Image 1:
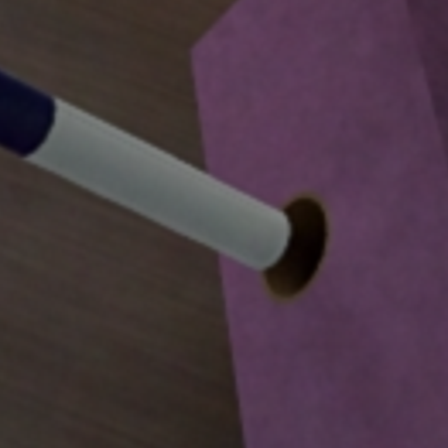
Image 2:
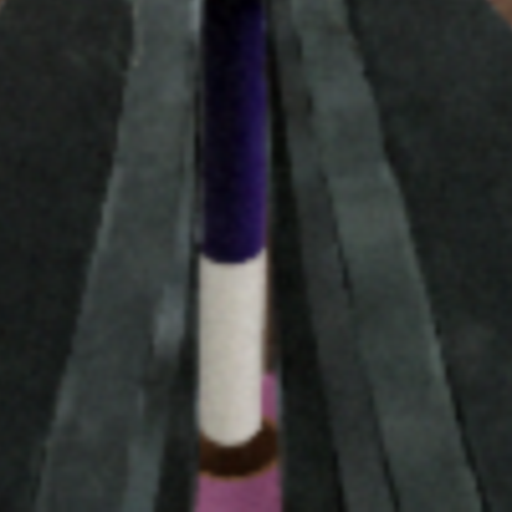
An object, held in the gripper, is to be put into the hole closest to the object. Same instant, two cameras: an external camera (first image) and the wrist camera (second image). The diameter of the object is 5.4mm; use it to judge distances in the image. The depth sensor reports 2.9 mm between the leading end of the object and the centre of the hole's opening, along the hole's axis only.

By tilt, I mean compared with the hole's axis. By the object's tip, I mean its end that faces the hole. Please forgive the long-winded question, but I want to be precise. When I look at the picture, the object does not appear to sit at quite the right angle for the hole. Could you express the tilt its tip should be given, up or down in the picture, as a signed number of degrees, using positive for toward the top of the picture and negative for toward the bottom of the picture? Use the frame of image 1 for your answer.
+6°

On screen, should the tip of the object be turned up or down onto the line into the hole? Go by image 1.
up

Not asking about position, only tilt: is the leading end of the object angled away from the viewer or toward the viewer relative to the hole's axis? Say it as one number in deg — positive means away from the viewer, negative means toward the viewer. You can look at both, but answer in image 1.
+5

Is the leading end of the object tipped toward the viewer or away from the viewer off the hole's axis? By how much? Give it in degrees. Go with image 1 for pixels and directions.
Away, 5°

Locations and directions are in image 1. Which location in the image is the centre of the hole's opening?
(294, 246)

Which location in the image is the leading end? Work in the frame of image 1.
(267, 240)

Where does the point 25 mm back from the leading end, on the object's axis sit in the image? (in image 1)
(44, 130)

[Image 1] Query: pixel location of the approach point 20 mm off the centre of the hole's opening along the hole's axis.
(102, 184)

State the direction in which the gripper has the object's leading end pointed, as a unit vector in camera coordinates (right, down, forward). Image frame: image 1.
[0.70, 0.41, 0.59]

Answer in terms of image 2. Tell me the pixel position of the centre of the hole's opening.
(230, 443)

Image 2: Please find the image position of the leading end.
(230, 422)

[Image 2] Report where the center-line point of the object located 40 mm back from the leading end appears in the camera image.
(231, 120)

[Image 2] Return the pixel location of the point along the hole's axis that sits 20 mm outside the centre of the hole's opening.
(230, 291)

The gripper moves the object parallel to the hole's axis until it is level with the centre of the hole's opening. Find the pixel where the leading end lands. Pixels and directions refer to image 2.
(230, 442)

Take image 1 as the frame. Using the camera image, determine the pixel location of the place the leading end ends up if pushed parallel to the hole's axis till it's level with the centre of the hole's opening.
(293, 248)

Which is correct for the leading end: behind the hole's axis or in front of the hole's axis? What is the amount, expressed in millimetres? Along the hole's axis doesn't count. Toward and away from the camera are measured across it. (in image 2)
Behind, 0.2 mm

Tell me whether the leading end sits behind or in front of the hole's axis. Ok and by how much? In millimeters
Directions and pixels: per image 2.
Behind, 0.2 mm
